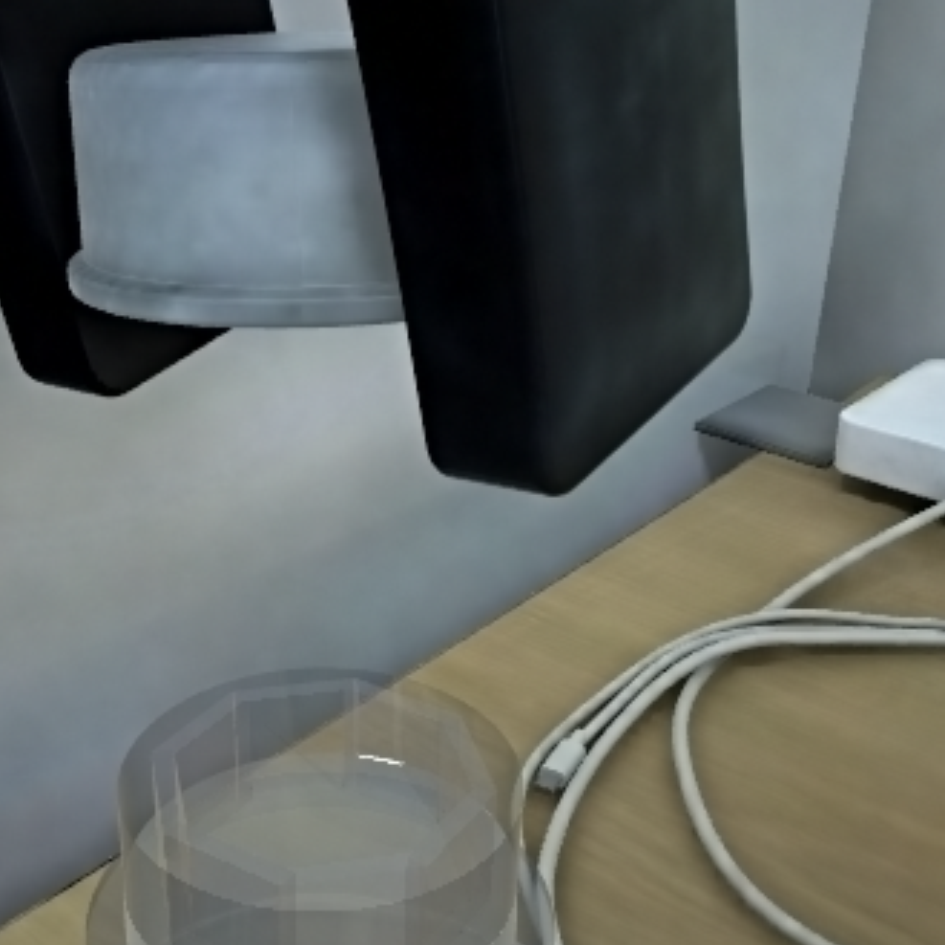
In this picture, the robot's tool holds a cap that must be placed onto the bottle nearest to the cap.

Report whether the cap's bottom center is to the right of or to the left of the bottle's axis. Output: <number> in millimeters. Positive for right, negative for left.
1
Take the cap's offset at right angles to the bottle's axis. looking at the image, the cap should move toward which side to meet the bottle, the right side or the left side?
the left side
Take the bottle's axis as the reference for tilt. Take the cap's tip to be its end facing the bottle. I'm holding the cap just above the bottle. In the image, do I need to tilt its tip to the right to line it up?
No
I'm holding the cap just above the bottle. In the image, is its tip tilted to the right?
Yes
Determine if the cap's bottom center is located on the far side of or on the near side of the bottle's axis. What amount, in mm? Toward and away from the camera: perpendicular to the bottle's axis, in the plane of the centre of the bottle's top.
5 mm to the far side
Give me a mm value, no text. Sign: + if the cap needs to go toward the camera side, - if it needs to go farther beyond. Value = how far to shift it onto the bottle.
5
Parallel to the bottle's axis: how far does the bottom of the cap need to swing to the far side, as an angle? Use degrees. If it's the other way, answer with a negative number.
6
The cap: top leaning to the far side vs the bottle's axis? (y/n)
Yes
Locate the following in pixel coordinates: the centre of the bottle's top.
(321, 771)
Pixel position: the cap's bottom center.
(334, 270)
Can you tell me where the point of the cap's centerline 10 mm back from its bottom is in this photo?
(324, 82)
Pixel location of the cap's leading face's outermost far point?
(334, 229)
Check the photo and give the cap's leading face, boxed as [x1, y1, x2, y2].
[71, 227, 594, 330]
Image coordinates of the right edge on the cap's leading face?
(593, 259)
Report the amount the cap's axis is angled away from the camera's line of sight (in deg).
79
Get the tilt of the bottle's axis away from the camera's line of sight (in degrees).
54
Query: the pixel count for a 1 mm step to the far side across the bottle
9.5
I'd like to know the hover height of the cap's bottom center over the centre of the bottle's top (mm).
31
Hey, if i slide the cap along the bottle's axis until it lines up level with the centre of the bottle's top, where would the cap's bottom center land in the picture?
(333, 729)
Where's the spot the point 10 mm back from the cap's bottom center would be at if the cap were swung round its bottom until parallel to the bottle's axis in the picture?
(334, 85)
